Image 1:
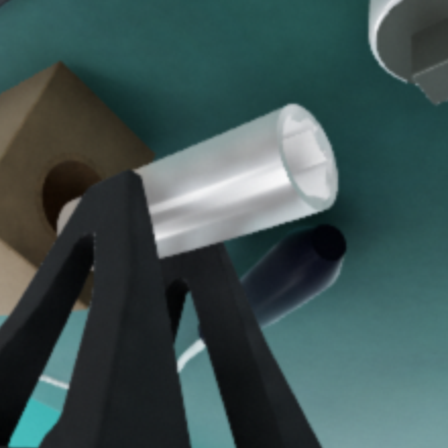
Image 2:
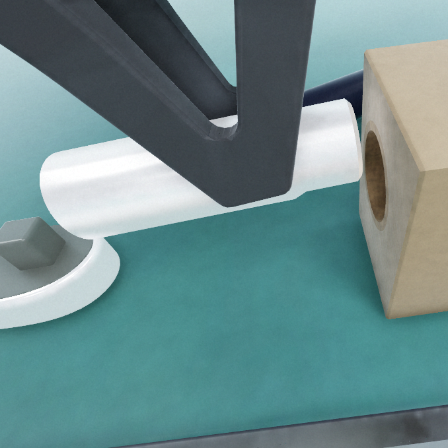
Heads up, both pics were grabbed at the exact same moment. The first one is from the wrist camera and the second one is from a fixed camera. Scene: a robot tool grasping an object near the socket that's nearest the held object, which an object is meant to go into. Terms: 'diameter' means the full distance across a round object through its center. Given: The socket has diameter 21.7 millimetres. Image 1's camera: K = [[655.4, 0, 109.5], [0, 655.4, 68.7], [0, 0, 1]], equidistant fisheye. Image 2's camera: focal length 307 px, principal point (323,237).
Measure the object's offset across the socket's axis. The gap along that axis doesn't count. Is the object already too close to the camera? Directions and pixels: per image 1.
Yes
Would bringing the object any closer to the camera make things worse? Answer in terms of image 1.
Yes
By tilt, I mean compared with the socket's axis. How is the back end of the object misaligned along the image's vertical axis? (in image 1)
Tilted up
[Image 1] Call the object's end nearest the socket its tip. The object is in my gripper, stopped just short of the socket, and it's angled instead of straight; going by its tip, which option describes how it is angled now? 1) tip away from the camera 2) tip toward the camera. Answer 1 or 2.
2
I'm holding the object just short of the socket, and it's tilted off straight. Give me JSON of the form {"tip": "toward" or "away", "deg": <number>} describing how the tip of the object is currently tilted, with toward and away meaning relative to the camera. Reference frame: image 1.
{"tip": "toward", "deg": 2}
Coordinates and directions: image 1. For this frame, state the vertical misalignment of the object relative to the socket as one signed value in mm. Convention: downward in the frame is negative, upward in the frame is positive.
-8.4 mm
